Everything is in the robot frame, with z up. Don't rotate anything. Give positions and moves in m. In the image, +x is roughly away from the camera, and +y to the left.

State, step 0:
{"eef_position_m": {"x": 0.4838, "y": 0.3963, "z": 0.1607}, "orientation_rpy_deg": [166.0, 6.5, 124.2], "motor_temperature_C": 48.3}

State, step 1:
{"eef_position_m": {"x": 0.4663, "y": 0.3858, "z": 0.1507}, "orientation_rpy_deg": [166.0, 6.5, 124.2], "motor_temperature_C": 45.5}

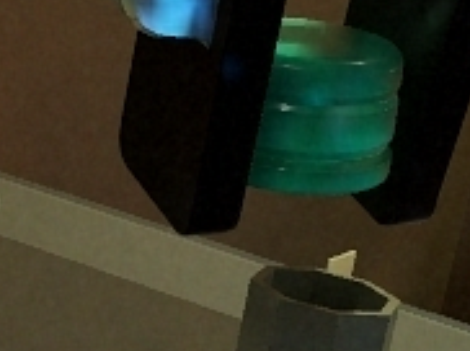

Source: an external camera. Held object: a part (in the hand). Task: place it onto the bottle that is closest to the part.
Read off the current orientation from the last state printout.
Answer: [166.0, 6.5, 124.2]
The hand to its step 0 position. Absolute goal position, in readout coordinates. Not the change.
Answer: {"x": 0.4838, "y": 0.3963, "z": 0.1607}
